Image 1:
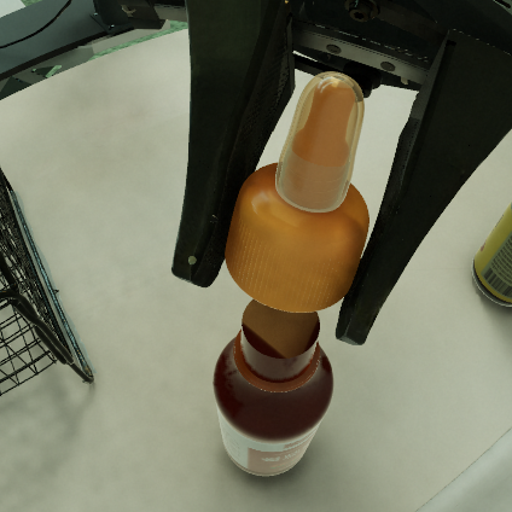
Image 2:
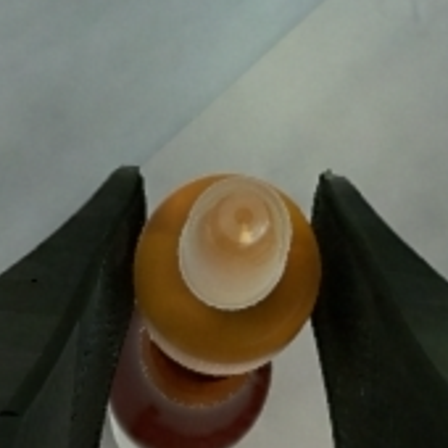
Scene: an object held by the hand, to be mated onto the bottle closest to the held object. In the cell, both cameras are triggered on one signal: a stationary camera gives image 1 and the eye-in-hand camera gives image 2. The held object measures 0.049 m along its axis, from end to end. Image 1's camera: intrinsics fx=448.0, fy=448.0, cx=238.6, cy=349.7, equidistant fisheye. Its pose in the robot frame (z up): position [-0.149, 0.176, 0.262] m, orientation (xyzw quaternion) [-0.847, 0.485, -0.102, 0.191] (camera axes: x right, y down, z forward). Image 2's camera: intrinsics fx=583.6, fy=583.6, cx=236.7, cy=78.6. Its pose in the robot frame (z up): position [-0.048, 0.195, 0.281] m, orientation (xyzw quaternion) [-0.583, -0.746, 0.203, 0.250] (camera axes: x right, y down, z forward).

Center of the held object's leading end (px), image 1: [290, 260]
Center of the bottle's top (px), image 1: [281, 322]
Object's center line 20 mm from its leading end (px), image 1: [307, 199]
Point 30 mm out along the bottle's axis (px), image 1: [289, 266]
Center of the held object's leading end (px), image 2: [223, 277]
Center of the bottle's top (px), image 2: [206, 323]
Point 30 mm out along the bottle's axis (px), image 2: [221, 282]
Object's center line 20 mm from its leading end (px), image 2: [228, 254]
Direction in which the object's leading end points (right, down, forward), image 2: [-0.06, 0.48, 0.87]
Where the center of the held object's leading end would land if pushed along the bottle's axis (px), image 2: [206, 323]
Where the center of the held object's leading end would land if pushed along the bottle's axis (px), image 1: [281, 323]
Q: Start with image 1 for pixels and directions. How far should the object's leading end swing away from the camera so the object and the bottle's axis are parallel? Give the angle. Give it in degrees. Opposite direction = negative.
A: 7
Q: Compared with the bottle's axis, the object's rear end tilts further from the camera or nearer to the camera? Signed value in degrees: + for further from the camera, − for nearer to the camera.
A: 7
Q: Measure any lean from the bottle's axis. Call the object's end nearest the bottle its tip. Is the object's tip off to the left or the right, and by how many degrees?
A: The left, 6°
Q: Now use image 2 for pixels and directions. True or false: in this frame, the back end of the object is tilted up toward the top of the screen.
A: False
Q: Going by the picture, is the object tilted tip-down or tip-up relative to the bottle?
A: tip-up
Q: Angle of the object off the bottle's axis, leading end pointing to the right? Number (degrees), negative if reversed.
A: 4
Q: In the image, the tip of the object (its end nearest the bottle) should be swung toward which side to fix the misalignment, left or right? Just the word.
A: left
